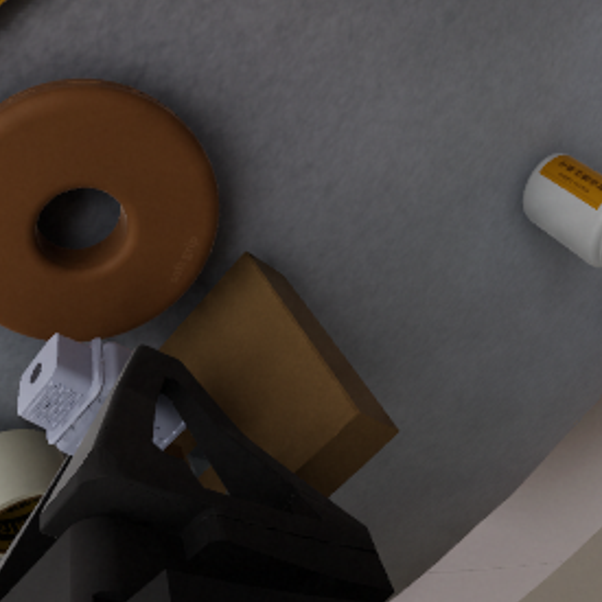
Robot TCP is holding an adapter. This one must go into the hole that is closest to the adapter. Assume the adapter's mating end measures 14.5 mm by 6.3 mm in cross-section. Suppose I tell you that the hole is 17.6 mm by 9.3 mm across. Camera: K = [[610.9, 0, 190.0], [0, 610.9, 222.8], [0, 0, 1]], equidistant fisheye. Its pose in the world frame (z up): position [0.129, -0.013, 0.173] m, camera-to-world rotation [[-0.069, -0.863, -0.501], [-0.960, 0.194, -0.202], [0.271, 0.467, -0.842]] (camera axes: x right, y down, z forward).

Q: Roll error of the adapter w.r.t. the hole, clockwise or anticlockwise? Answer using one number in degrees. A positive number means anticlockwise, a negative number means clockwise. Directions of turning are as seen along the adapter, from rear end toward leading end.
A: -4.4

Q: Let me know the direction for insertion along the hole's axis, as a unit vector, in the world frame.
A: [-0.71, -0.71, 0.00]

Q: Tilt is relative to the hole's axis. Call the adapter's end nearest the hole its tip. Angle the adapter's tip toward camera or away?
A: away

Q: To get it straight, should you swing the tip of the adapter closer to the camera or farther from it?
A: farther

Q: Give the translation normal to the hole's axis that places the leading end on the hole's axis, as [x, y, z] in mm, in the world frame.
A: [0.2, -0.2, 0.3]
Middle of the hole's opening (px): (211, 448)
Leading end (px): (195, 443)
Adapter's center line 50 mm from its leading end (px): (50, 380)
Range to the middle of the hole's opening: 19.3 cm
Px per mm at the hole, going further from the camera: 2.1
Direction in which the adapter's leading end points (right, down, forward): [0.78, 0.49, 0.39]
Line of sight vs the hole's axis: 48.9 degrees
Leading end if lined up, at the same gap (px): (195, 442)
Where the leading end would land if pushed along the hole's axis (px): (210, 448)
